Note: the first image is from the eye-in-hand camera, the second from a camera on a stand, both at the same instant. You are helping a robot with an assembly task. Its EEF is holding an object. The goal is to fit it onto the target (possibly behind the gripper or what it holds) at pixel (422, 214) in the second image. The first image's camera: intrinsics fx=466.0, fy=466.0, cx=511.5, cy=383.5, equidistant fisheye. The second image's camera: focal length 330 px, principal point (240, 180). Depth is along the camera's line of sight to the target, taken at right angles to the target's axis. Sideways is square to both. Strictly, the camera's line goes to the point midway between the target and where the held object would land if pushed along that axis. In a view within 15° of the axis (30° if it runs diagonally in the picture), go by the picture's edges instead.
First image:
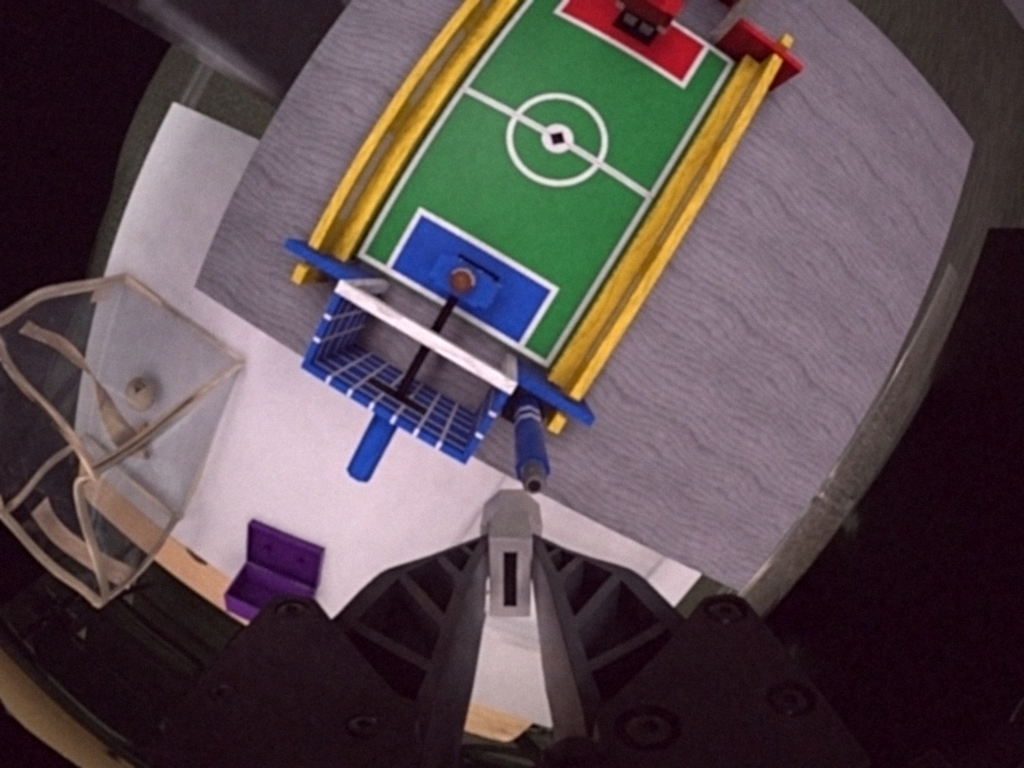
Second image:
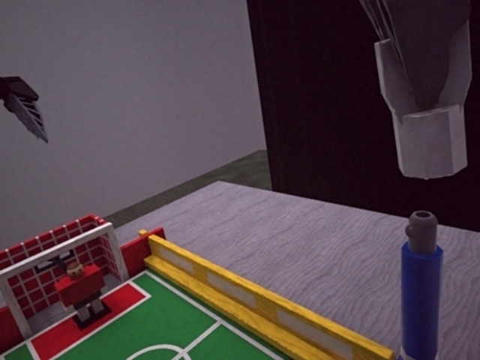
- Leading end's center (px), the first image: (511, 514)
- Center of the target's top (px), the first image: (534, 486)
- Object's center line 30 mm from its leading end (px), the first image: (510, 562)
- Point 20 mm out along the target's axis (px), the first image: (537, 515)
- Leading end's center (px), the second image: (431, 167)
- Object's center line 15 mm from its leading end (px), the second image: (426, 117)
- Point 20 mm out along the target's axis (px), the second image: (424, 157)
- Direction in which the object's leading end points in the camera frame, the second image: [0.27, 0.91, 0.30]
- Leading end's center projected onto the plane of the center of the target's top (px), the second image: (429, 225)
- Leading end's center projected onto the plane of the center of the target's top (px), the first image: (512, 486)

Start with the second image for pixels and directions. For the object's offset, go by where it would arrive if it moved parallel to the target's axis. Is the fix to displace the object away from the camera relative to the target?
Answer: Yes

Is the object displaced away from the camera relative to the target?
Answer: No

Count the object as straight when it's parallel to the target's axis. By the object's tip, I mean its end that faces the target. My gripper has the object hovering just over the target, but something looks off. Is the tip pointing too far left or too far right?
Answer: Too far right.
